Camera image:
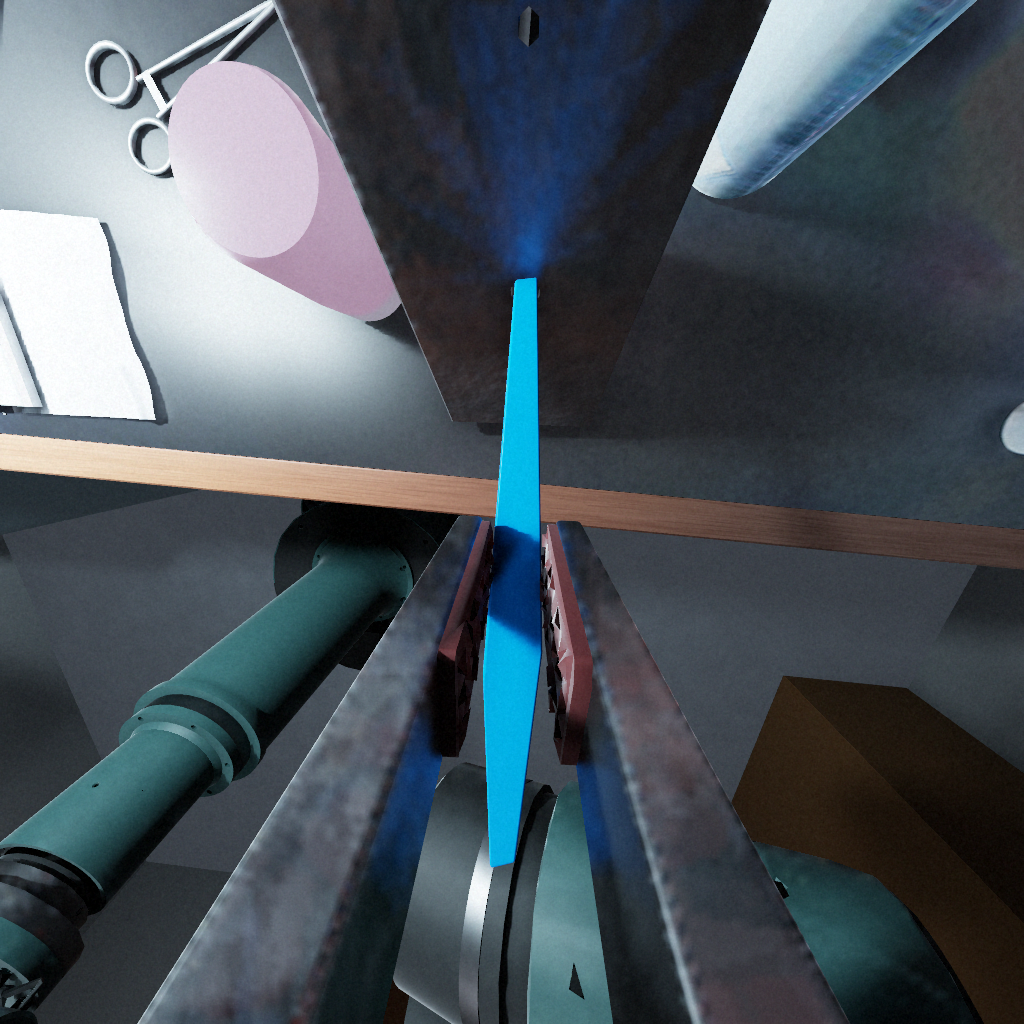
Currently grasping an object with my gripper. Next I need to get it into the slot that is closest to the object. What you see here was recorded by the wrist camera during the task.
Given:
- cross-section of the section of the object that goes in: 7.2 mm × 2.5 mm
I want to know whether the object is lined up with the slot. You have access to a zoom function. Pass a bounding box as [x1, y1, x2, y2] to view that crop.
[440, 220, 600, 380]
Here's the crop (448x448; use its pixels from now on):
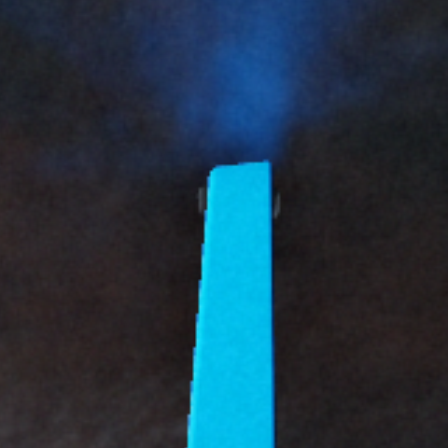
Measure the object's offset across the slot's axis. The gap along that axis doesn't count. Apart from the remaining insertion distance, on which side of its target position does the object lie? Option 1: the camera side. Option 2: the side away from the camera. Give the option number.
1
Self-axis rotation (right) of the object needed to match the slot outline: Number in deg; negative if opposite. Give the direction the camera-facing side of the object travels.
-3
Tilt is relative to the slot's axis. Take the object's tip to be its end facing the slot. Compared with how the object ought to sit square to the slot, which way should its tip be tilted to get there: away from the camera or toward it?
Away from the camera
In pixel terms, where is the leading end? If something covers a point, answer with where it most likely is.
[241, 169]
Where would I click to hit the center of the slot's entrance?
[238, 202]
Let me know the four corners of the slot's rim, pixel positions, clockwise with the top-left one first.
[197, 185], [280, 187], [278, 219], [199, 217]
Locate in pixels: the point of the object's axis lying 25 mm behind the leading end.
[233, 409]
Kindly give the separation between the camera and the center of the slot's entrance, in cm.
11.0 cm
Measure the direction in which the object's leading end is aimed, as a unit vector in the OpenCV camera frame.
[0.04, -0.99, 0.13]
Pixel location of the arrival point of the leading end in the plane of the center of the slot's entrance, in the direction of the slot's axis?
[242, 156]
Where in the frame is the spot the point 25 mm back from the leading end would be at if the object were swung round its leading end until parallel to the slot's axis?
[227, 393]
